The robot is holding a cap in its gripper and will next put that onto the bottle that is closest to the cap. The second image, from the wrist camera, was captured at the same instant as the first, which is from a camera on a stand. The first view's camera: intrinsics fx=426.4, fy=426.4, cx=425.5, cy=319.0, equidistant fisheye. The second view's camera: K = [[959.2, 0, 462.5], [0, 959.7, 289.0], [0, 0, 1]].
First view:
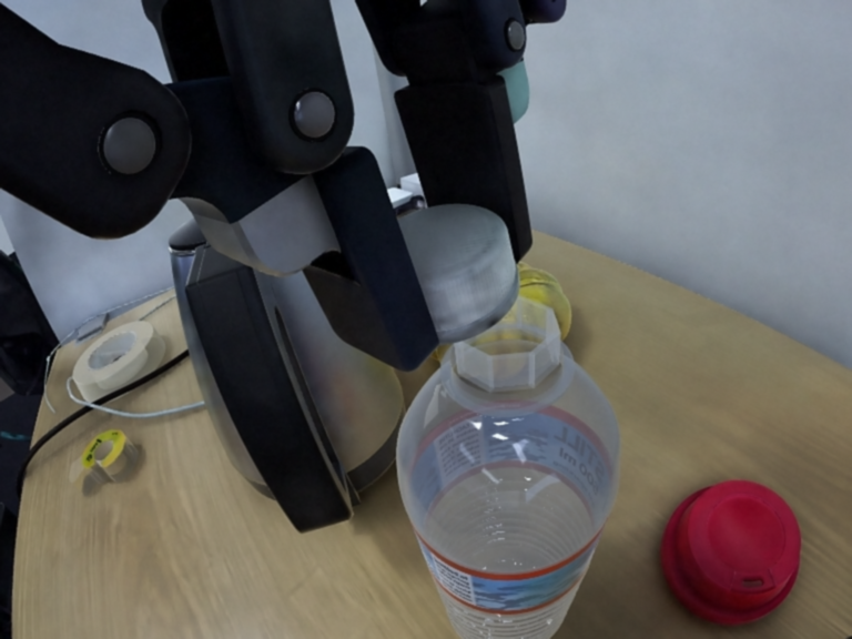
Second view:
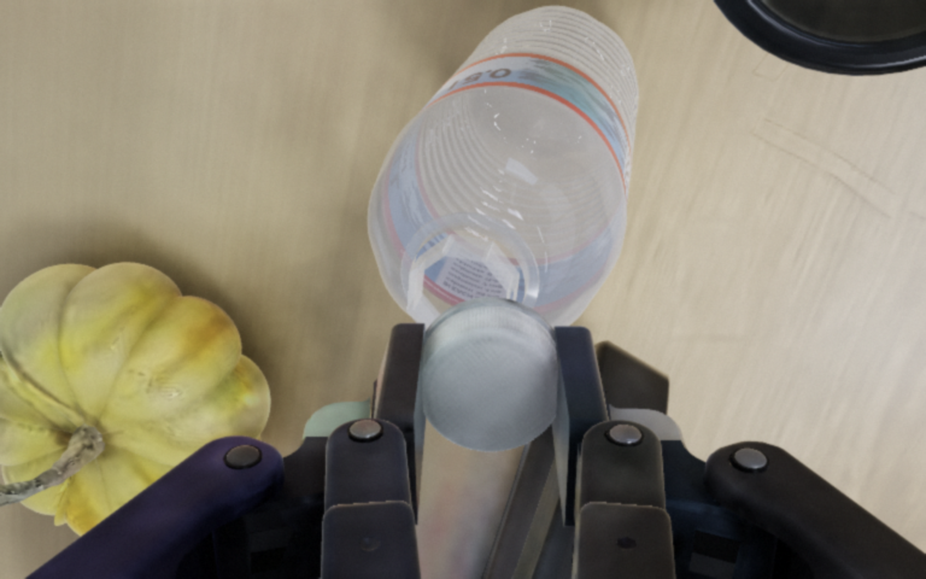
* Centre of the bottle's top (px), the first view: (505, 324)
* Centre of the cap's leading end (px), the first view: (446, 291)
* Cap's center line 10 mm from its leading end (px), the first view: (433, 250)
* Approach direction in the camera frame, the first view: [0.15, 0.82, 0.56]
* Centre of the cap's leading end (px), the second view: (489, 361)
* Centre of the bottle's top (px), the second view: (459, 301)
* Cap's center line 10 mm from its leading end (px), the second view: (490, 387)
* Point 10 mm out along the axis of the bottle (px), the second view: (449, 322)
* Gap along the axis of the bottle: 10 mm
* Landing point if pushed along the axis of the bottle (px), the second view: (497, 337)
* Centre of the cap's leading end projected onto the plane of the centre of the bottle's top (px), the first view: (452, 333)
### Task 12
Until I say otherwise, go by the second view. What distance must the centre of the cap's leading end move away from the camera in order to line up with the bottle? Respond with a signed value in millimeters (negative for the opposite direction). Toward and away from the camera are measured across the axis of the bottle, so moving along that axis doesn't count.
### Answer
-5
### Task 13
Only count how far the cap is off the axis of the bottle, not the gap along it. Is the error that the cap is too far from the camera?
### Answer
Yes
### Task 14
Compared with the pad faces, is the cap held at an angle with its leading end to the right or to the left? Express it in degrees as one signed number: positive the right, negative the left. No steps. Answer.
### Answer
0
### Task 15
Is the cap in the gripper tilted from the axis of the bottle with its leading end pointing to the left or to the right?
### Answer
Left
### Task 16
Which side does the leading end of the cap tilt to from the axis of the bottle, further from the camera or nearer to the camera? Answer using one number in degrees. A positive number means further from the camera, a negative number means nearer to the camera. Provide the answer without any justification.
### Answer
4
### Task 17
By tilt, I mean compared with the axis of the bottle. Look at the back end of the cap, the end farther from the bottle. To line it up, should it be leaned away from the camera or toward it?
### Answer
Away
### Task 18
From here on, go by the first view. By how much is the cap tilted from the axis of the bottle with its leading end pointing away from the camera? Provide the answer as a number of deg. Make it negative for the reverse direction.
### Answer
8
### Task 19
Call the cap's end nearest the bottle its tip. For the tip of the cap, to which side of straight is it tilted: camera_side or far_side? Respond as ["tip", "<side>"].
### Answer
["tip", "far_side"]
